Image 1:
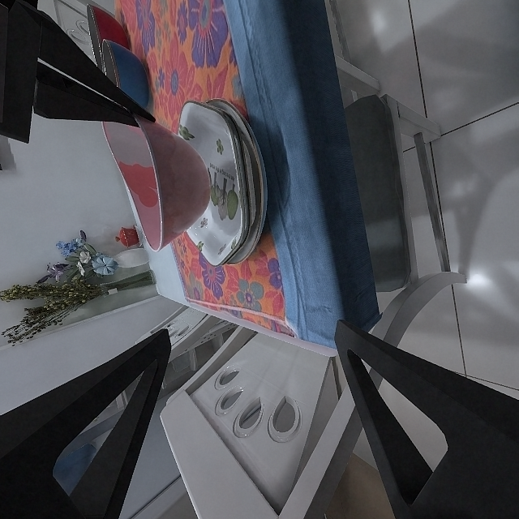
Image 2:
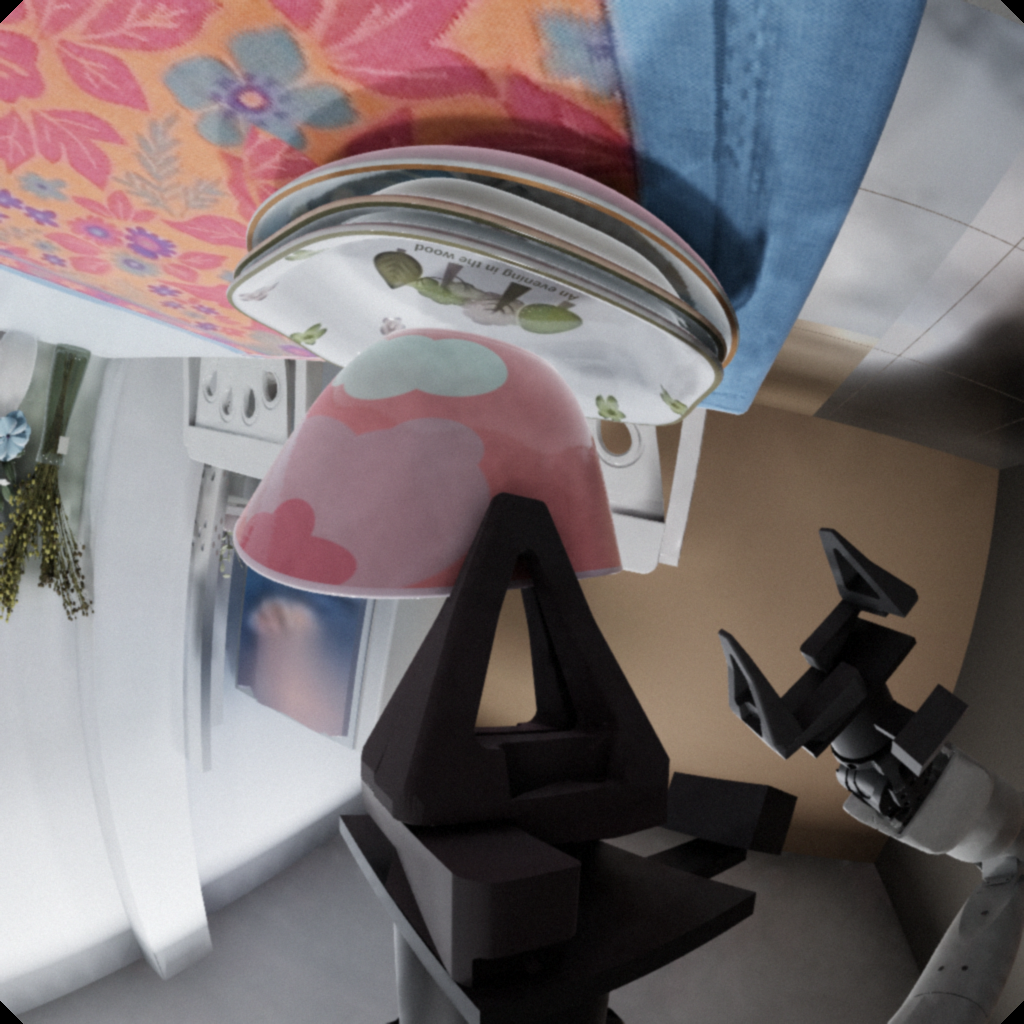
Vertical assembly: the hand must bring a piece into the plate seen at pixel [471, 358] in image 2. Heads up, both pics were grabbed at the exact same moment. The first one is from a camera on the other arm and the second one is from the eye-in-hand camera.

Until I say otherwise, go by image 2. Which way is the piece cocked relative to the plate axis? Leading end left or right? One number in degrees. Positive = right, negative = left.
-1

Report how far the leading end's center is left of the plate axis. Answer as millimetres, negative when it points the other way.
0

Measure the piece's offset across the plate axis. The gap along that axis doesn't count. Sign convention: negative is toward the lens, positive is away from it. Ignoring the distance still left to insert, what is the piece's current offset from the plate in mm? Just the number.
-11

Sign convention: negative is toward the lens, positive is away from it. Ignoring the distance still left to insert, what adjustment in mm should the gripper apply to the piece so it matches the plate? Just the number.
11
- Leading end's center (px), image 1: (197, 183)
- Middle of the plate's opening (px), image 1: (201, 192)
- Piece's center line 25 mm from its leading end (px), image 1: (178, 183)
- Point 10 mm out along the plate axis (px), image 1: (193, 192)
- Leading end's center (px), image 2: (471, 359)
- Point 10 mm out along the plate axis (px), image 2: (465, 381)
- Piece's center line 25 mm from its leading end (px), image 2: (457, 422)
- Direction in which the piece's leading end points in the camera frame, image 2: [0.20, -0.98, -0.03]
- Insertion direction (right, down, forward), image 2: [0.22, -0.98, -0.03]
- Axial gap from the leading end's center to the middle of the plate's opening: 4 mm
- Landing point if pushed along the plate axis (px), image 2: (473, 351)
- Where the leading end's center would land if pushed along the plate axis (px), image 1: (200, 183)
